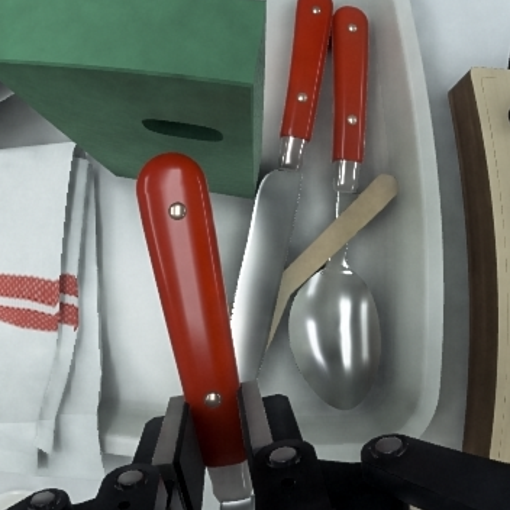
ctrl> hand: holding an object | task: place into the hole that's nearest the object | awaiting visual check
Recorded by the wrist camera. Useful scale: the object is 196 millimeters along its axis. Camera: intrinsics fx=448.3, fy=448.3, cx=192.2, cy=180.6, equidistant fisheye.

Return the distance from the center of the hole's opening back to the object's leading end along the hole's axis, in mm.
6.9 mm

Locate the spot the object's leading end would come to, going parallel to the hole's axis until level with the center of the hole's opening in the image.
(170, 130)

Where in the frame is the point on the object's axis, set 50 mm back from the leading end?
(201, 335)

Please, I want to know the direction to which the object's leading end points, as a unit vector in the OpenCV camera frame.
[-0.20, -0.96, 0.19]

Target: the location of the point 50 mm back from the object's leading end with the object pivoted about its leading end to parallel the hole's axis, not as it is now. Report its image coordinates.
(126, 334)

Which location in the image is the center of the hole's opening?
(182, 130)

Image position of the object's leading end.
(165, 154)

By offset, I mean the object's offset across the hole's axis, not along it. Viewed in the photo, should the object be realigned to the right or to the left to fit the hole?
Right

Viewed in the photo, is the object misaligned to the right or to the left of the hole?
Left

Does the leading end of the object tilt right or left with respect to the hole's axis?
Left

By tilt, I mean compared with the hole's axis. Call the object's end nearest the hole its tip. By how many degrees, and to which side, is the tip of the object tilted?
23° to the left

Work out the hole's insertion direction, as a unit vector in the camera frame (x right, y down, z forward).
[0.20, -0.96, 0.20]

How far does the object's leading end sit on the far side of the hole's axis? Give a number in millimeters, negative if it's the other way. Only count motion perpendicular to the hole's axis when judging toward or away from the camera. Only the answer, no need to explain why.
2.3

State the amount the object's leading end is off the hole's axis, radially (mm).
4.0 mm
